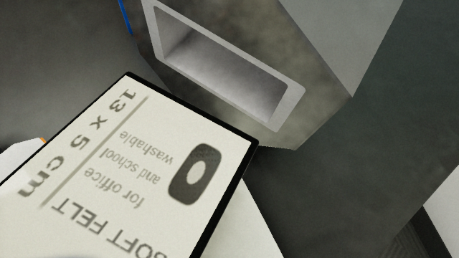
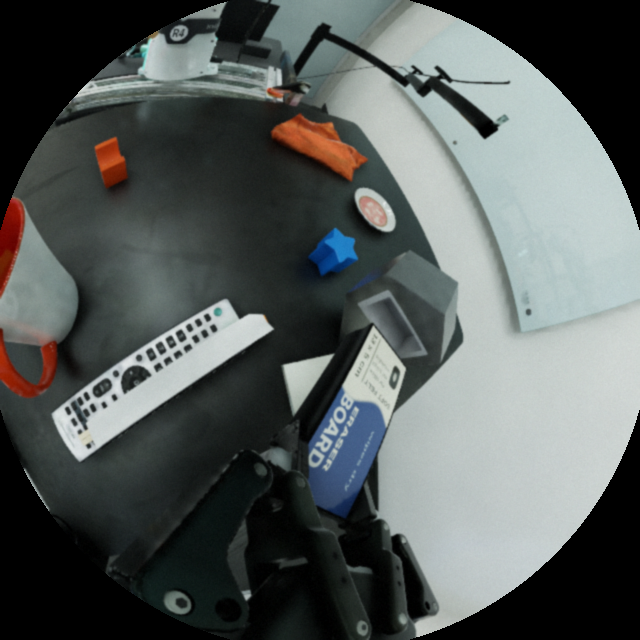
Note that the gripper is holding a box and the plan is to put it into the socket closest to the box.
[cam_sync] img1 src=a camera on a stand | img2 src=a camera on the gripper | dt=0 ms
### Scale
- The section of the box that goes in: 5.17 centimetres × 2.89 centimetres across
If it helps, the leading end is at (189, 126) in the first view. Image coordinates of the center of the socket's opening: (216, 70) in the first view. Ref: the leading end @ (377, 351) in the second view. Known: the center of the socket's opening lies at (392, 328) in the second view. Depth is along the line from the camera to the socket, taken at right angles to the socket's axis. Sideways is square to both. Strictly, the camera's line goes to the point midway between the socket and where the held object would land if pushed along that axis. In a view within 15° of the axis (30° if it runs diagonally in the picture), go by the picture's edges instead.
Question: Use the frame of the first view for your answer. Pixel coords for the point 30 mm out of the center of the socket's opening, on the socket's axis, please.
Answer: (169, 128)
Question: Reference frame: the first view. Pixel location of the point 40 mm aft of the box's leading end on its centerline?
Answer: (118, 220)
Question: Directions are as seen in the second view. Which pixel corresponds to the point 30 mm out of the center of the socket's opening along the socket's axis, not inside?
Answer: (375, 351)
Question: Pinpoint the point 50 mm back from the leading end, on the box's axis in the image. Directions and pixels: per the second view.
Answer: (355, 399)
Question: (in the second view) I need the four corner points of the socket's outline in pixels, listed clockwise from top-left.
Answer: (362, 307), (389, 296), (422, 350), (394, 354)
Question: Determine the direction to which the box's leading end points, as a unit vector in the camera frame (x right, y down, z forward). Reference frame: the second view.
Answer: [0.45, -0.57, 0.69]
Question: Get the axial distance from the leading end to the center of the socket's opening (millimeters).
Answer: 24 mm
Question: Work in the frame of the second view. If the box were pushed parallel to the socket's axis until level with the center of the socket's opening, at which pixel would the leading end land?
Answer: (390, 333)
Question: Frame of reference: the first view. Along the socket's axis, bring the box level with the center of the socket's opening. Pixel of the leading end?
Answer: (223, 82)
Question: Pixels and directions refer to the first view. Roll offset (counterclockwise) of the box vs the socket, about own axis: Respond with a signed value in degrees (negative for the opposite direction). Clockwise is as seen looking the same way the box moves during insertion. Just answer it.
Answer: 0
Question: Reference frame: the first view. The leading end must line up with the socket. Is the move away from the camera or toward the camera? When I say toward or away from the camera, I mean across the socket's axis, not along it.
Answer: toward
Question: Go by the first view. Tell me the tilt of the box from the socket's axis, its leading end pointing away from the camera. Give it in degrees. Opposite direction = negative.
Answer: 14
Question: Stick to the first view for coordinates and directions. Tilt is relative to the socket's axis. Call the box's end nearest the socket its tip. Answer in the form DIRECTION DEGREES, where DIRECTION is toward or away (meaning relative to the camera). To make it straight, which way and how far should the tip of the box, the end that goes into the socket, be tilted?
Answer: toward 14
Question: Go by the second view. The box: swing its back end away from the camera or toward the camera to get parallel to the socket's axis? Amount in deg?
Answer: away, 10°
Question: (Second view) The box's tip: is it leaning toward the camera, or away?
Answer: away
